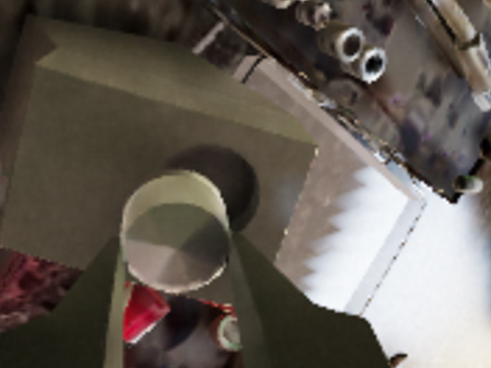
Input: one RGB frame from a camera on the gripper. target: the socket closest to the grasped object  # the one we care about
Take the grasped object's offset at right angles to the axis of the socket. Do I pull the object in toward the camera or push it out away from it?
Push it out away from the camera, 4.7 mm.
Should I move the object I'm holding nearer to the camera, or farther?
I should move it farther.
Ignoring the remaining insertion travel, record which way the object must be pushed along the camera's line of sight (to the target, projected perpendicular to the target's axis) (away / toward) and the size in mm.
Away, 4.7 mm
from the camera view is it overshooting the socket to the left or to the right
to the left
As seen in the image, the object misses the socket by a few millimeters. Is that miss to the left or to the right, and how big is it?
To the left, 6.7 mm
